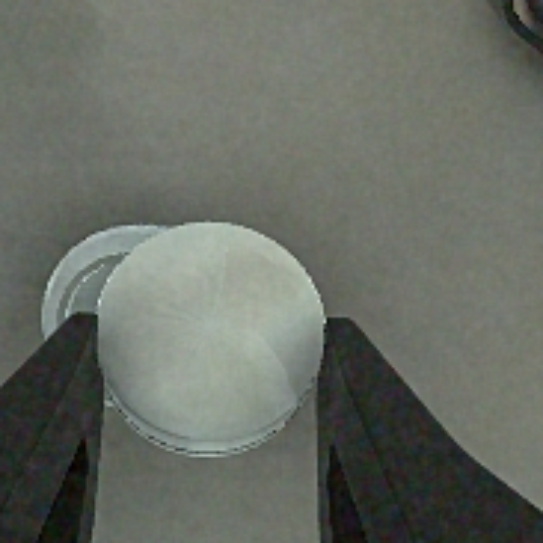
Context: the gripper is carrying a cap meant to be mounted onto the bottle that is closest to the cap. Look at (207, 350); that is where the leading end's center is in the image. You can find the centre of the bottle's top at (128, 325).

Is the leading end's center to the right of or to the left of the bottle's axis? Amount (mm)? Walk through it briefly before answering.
Leading end at (207, 350), bottle at (128, 325)
Gap along the axis ≈ 14.8 mm
Pushed straight on, it lands at (210, 337)
Its miss has a component of 81.7 px to the right
Scale that way ≈ 7.0 px/mm
Offset = 81.7 / 7.0 = 11.7 mm
So: 11.7 mm right

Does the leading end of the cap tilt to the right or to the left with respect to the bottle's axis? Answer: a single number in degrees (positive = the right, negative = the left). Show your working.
Leading end at (207, 350)
10 mm back along its center line: (209, 331)
If it were straight, that would be at (205, 361)
The difference has a component of 4.6 px to the right
At about 8.61 px/mm, that's 4.6 / 8.61 = 0.5 mm
Its rear end leans asin(0.5 / 10) = 3° that way, so its leading end points to the left
So: -3

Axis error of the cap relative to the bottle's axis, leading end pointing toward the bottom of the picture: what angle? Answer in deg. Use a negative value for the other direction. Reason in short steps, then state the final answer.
Leading end at (207, 350)
10 mm back along its center line: (209, 331)
If it were straight, that would be at (205, 361)
The difference has a component of 29.6 px toward the top of the picture
At about 8.41 px/mm, that's 29.6 / 8.41 = 3.5 mm
Its rear end leans asin(3.5 / 10) = 20° that way, so its leading end points toward the bottom of the picture
So: 20

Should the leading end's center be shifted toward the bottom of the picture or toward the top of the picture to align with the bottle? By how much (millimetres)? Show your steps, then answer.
Leading end at (207, 350), bottle at (128, 325)
Gap along the axis ≈ 14.8 mm
Pushed straight on, it lands at (210, 337)
Its miss has a component of 11.6 px toward the bottom of the picture
Scale that way ≈ 6.87 px/mm
Offset = 11.6 / 6.87 = 1.7 mm
So: 1.7 mm up

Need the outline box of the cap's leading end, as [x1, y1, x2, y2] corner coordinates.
[99, 249, 314, 457]

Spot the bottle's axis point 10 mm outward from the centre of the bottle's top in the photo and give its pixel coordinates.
(120, 332)
